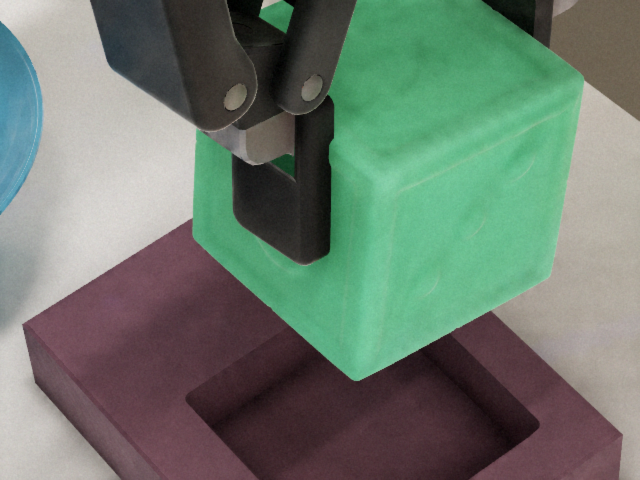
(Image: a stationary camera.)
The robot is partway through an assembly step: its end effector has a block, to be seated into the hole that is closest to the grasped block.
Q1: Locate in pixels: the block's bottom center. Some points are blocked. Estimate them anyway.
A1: (370, 259)
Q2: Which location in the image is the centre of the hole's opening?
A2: (361, 410)
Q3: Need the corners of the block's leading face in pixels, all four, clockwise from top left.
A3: (187, 239), (384, 144), (554, 279), (354, 388)
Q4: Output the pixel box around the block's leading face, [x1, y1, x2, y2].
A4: [187, 144, 554, 388]
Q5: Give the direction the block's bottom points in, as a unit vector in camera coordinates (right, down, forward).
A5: [-0.05, 0.75, 0.66]
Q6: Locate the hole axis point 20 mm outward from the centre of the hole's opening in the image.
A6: (359, 358)
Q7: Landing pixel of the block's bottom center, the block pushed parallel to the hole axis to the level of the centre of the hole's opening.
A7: (376, 400)
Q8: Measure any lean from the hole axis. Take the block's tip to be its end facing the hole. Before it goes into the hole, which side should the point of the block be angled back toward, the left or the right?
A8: It should be angled back toward the right.
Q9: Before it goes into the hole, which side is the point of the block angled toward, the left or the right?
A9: It's angled toward the left.
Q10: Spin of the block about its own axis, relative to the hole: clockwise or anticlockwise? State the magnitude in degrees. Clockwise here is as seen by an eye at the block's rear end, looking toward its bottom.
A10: Anticlockwise, 1°
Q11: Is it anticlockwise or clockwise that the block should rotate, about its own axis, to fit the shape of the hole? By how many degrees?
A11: Clockwise, 1°
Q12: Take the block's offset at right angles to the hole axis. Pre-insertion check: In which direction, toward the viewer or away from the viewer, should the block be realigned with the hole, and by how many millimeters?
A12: Toward the viewer, 3 mm
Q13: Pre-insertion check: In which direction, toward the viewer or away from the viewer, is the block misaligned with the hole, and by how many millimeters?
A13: Away from the viewer, 3 mm
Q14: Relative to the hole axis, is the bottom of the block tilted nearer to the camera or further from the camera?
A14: Nearer
